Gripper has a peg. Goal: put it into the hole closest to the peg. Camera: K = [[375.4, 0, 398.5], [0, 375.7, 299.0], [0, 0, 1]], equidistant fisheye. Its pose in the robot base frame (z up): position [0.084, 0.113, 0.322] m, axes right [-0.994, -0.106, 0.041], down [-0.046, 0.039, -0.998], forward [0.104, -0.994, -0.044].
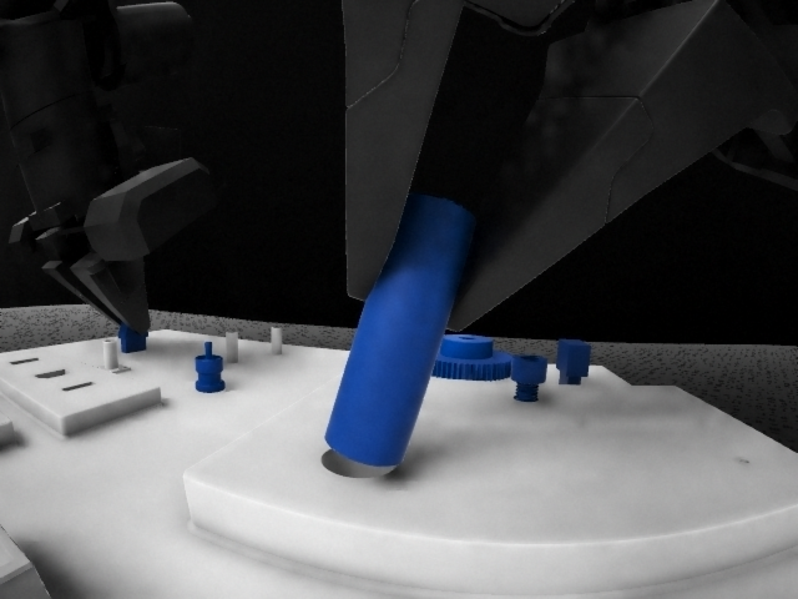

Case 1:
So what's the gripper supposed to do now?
Swing the peg's tail end 15.4° left and 5.3° toward the camera, pivoting on its leading end. Move the peg 0.7 mm left and 8.4 mm away from the camera. Then slide it straight in.
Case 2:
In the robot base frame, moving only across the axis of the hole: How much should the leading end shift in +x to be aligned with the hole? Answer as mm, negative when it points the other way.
2.3
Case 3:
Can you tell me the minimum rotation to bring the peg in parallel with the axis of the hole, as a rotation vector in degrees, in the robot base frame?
[-8, 14, 0]
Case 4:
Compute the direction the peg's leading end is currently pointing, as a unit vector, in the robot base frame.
[0.24, 0.14, -0.96]
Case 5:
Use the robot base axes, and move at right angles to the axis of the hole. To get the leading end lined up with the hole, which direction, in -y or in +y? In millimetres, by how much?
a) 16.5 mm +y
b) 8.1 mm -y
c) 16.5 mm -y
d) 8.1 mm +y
b
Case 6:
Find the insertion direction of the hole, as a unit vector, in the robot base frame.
[0.00, 0.00, -1.00]
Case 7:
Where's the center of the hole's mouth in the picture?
(359, 459)
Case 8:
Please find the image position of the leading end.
(363, 449)
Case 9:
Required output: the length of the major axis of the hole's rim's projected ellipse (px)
76
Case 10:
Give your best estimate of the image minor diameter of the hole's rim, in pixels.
34
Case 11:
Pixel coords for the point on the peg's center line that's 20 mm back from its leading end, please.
(393, 353)
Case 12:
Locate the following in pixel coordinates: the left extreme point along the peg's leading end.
(324, 438)
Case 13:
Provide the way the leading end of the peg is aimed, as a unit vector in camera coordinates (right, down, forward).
[-0.30, 0.95, -0.07]
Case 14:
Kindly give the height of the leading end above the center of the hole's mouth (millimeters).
6.4
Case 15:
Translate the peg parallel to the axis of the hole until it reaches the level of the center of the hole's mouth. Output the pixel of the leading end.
(363, 477)
